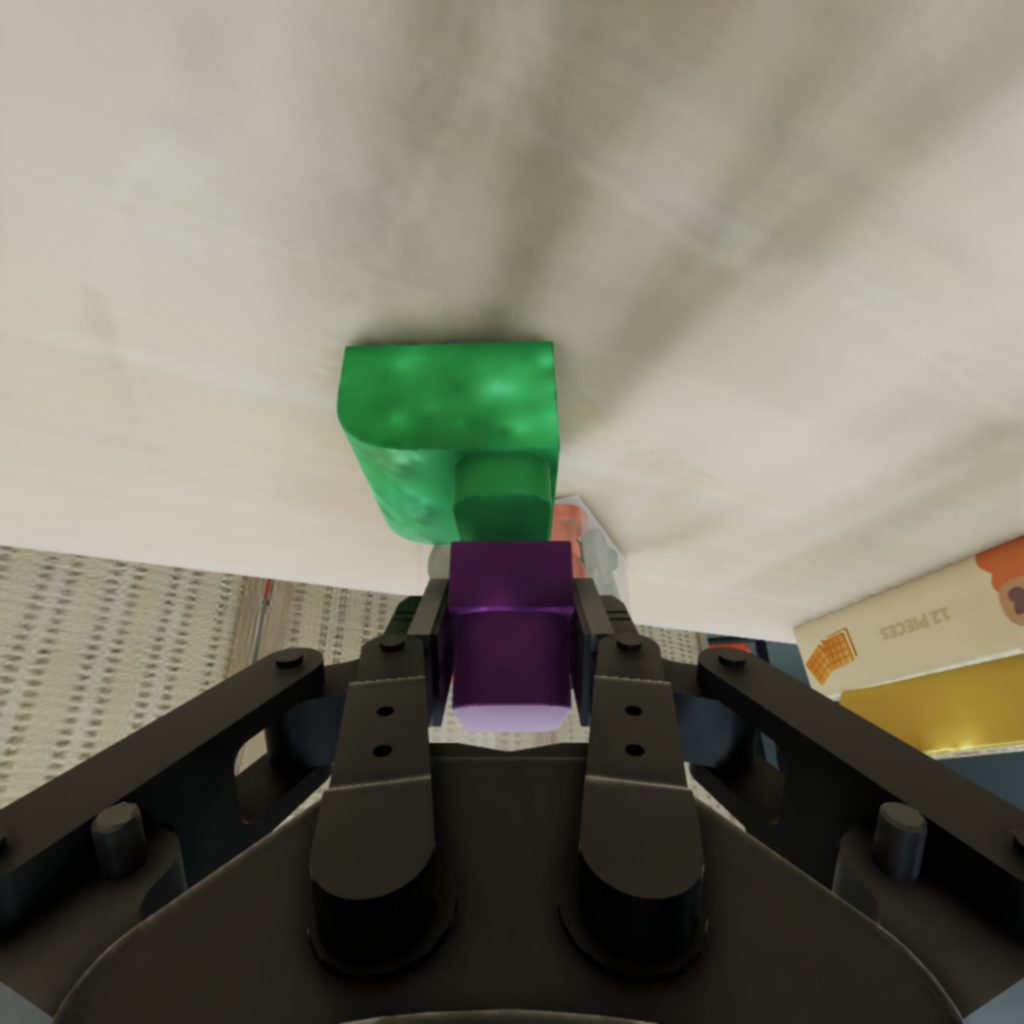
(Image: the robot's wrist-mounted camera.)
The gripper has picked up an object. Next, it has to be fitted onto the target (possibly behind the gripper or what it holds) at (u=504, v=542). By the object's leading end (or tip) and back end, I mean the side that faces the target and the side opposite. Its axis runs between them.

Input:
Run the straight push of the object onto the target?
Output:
No. Shift the object 1.9 mm to the left and 3.0 mm toward the viewer. Then push it straight on.

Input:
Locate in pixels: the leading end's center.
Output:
(511, 582)

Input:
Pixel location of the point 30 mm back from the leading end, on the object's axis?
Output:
(511, 685)

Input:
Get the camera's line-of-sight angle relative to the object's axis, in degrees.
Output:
70.5 degrees

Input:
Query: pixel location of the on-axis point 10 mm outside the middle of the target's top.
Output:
(504, 572)

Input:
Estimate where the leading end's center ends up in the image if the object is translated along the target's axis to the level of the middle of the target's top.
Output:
(510, 546)

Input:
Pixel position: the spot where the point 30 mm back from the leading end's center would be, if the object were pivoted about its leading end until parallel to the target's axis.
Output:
(513, 685)

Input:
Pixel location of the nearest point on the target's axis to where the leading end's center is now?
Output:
(504, 579)
